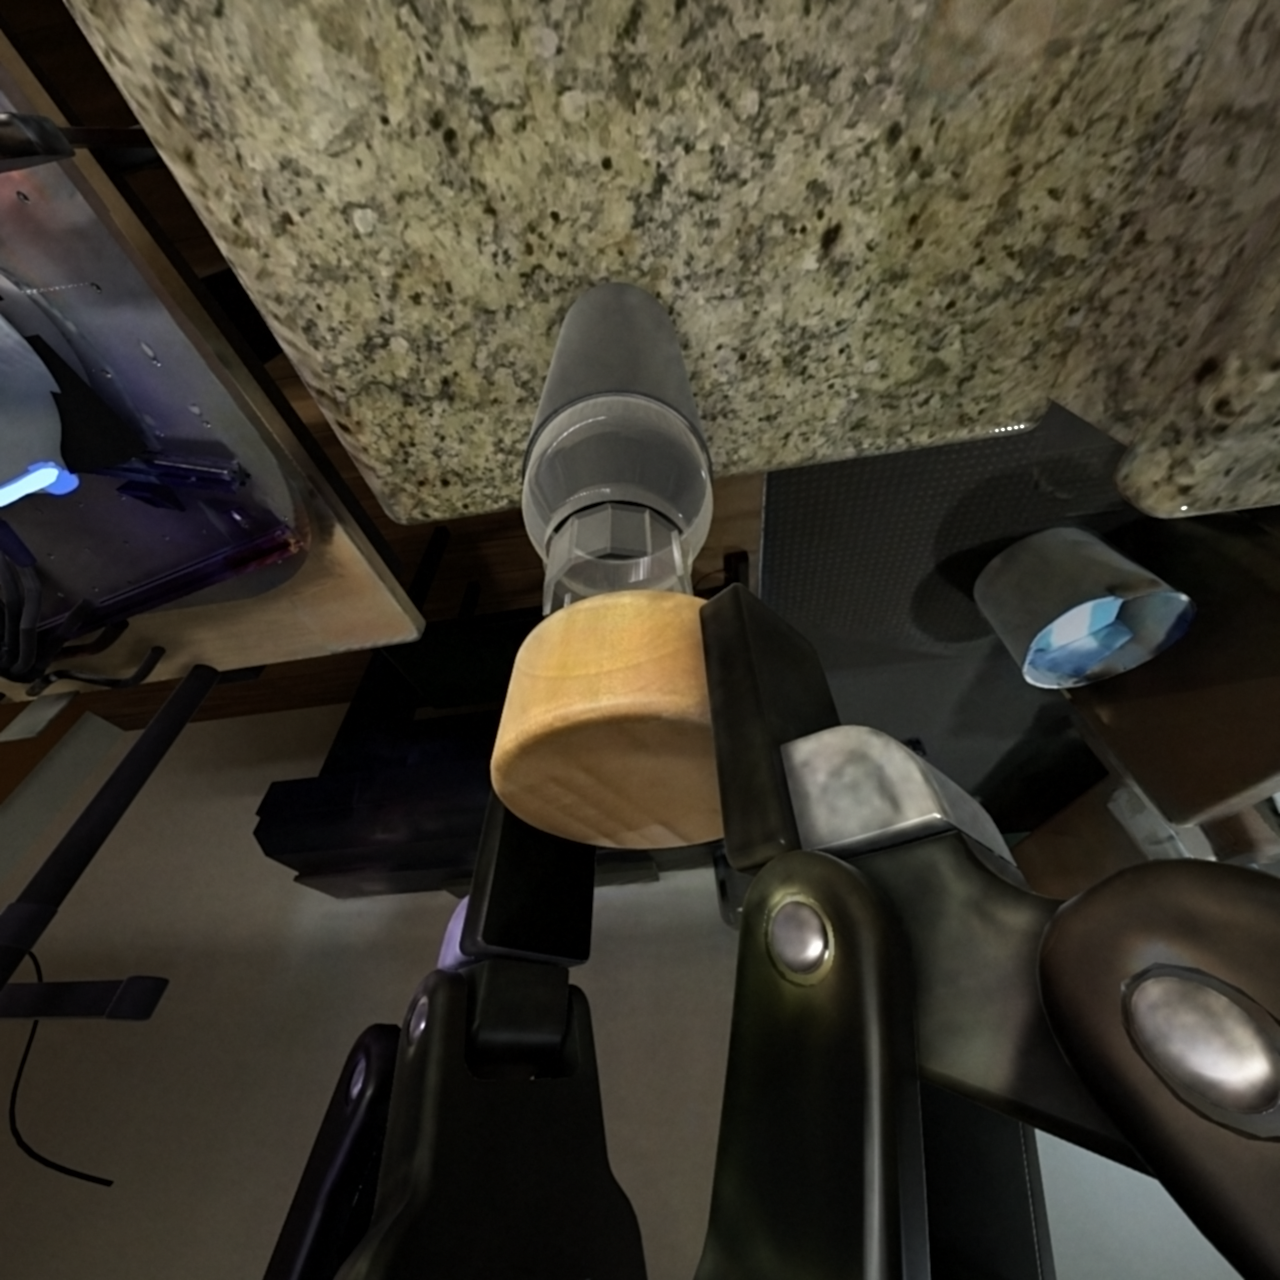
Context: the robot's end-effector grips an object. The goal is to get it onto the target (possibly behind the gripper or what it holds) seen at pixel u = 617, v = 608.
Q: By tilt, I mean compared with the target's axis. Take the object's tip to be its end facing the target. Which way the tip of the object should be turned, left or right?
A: It should be turned to the left.
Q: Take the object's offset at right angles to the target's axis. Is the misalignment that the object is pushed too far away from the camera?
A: No
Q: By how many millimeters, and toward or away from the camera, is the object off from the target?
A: 18.6 mm toward the camera.
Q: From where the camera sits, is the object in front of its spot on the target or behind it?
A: in front
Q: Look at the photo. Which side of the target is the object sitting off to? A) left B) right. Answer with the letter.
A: B
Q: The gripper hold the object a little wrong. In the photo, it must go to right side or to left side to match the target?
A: Left side
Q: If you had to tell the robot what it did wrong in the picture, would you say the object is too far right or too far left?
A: I'd say it's too far right.
